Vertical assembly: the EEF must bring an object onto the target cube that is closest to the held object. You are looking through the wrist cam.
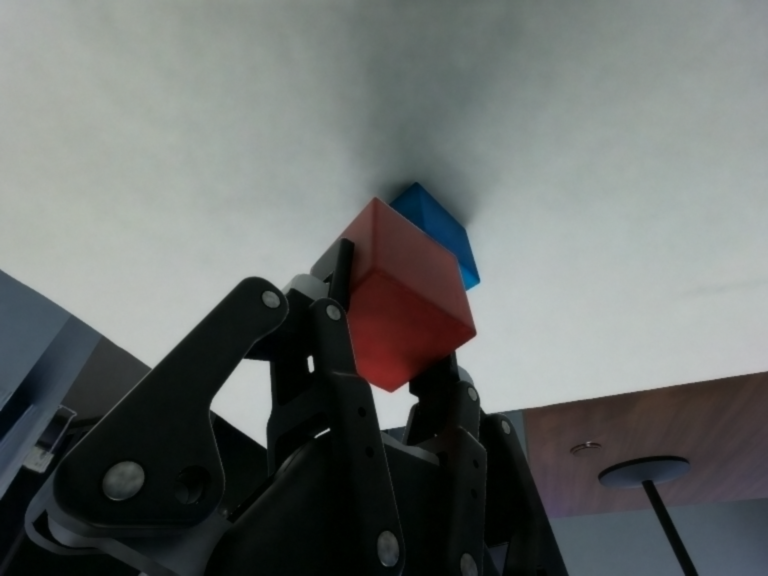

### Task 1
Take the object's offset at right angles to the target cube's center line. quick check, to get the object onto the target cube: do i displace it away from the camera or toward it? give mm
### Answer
away from the camera, 30.2 mm

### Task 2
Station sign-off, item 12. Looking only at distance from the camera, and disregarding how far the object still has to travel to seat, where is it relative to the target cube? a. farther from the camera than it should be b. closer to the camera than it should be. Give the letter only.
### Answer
b

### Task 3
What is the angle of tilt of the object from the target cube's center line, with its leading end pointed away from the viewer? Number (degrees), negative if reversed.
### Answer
+5

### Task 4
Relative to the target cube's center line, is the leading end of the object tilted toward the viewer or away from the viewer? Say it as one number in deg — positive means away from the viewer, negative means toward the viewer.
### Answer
+5

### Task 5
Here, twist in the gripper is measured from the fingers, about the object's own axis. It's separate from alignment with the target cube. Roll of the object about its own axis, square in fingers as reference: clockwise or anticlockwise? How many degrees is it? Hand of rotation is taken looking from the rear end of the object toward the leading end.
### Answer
anticlockwise, 2°

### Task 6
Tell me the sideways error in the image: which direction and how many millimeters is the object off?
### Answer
Left, 17.4 mm

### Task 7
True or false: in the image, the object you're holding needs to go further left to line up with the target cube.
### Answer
False

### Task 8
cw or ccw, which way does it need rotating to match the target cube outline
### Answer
cw

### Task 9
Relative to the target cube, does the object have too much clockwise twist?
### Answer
No.

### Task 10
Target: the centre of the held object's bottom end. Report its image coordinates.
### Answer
x=382, y=262

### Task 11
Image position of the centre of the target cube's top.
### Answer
x=419, y=283

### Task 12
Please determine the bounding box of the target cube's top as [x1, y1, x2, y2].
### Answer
[355, 231, 482, 323]

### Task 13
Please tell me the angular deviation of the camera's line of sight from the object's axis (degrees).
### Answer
37°

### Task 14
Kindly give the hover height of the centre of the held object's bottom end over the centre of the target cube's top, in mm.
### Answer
13.8 mm

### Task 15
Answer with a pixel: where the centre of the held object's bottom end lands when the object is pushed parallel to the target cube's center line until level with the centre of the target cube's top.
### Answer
x=382, y=243
